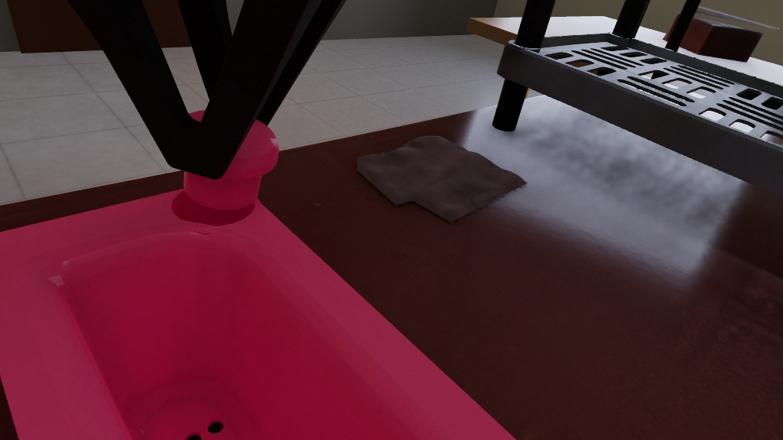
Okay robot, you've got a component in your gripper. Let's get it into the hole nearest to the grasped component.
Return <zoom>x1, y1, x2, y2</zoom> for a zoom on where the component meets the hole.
<zoom>100, 120, 290, 310</zoom>
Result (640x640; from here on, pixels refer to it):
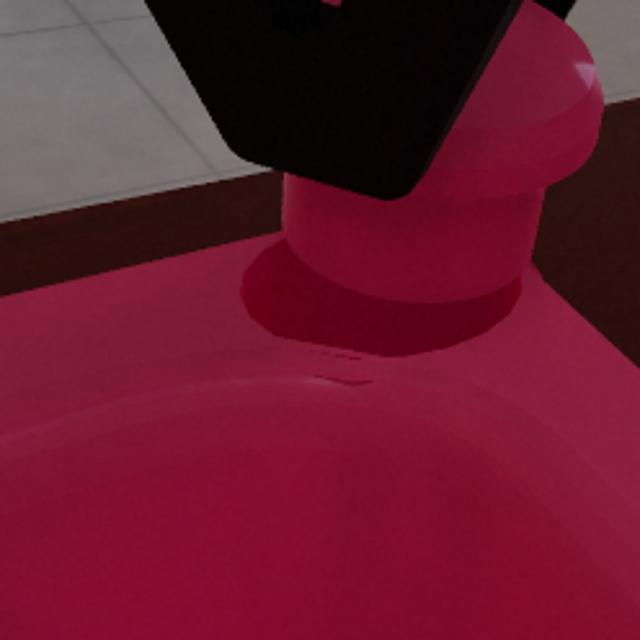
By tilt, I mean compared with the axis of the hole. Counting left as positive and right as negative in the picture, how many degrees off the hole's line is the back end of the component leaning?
-7°
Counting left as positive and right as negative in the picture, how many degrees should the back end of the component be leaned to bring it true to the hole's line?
7°
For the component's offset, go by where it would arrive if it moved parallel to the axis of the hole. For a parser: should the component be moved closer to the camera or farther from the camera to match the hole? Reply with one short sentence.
It should be moved closer to the camera.
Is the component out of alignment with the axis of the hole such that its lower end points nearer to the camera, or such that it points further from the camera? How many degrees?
5 deg further
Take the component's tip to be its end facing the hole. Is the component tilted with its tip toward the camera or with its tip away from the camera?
It's tilted 5° with its tip away from the camera.
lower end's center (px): (411, 229)
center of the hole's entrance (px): (385, 282)
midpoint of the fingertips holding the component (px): (404, 99)
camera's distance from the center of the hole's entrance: 15.4 cm
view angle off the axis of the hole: 57 deg
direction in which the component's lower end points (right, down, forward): [-0.31, 0.77, 0.56]
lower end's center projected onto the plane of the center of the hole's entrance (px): (412, 256)
